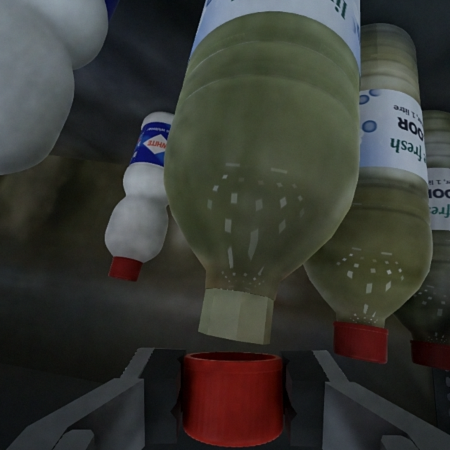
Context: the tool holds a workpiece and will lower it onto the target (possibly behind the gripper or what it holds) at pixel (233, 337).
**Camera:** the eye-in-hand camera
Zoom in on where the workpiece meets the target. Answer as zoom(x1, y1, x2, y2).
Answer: zoom(160, 270, 340, 450)
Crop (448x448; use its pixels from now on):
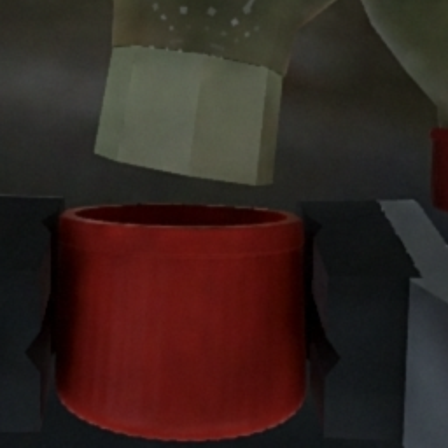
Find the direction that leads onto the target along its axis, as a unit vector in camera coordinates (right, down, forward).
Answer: [0.16, -0.93, 0.33]
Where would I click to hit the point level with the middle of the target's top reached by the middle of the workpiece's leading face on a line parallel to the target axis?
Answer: (186, 173)
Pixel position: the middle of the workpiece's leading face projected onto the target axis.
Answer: (176, 205)
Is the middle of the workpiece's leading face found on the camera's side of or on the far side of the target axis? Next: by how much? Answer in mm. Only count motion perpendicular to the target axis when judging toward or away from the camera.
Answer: Hard to tell from this view: somewhere between 11.0 mm to the camera's side and 7.0 mm to the far side. I'd look again from closer, or from another side.
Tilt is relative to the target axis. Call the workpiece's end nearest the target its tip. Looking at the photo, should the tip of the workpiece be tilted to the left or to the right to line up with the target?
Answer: To the right.
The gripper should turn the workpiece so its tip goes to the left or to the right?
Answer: So the tip goes to the right.
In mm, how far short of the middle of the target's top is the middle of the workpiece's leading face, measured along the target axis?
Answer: 4.8 mm
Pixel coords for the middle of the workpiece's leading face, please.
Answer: (180, 213)
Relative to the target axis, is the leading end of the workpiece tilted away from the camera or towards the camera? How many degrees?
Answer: away, 1 degree
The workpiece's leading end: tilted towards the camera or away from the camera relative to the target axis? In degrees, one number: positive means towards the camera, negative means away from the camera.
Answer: -1
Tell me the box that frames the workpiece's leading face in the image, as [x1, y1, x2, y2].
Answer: [57, 203, 304, 228]
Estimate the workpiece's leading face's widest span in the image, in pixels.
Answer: 248 px
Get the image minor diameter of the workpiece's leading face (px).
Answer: 24 px
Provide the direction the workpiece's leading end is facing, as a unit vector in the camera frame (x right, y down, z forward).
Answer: [0.01, -0.93, 0.36]
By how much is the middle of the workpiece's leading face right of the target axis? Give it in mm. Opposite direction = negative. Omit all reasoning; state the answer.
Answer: 0.7
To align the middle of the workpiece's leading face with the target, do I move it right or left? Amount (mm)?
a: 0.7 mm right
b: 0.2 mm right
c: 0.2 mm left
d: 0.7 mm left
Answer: d
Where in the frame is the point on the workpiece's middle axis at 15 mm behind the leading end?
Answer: (180, 354)
